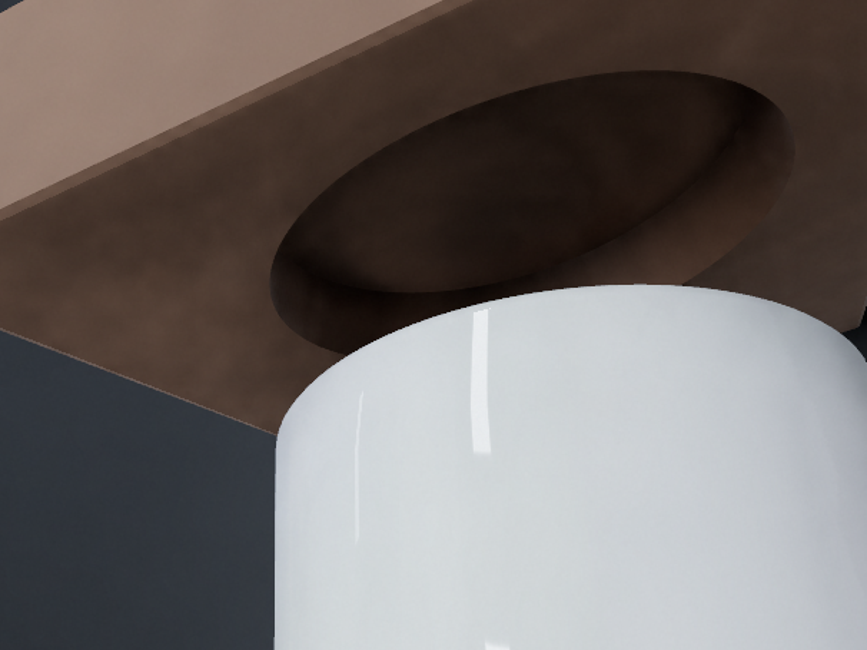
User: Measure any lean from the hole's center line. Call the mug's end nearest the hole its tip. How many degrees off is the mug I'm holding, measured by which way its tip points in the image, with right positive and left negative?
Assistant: 7°

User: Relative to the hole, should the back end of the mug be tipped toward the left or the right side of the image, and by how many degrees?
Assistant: Toward the right side, 7 degrees

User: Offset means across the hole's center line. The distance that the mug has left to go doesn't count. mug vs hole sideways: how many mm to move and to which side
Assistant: 4 mm, right

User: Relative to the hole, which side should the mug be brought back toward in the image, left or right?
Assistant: Right

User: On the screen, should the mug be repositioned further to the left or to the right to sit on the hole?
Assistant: It should be repositioned further to the right.

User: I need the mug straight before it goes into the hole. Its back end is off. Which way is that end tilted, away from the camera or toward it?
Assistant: Toward the camera.
